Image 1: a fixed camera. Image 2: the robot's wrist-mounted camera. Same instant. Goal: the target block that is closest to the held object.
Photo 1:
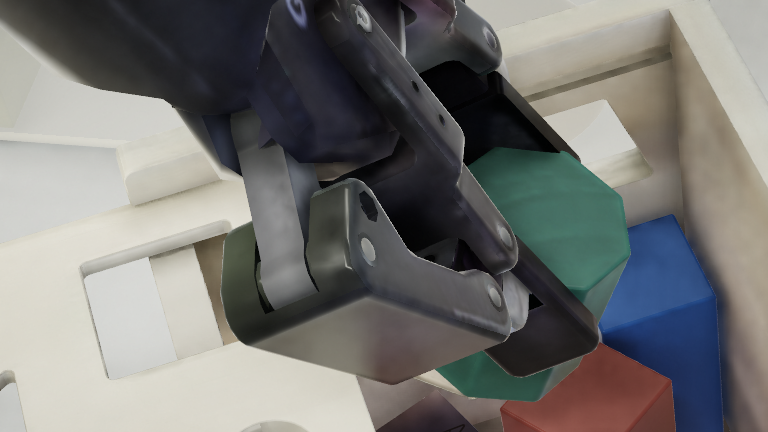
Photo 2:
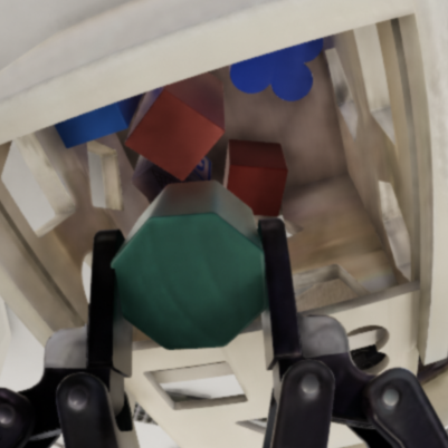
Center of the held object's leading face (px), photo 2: [197, 236]
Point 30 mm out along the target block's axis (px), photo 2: [165, 178]
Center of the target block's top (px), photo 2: [173, 138]

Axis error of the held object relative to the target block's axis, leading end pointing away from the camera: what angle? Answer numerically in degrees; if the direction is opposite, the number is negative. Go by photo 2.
20
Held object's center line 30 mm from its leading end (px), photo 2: [191, 272]

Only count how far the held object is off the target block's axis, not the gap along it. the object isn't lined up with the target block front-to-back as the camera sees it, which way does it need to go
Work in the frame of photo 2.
forward, toward the camera

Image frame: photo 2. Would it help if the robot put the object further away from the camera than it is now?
No
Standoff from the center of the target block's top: 39 mm
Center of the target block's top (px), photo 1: [585, 393]
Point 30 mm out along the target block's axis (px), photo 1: [575, 313]
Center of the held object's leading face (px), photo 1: [492, 329]
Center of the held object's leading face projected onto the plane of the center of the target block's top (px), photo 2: [201, 176]

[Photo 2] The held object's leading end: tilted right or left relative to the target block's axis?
Right

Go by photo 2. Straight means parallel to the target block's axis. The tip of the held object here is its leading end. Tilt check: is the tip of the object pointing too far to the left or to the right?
right

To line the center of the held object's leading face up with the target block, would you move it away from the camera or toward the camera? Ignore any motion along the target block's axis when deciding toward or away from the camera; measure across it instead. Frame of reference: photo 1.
Away
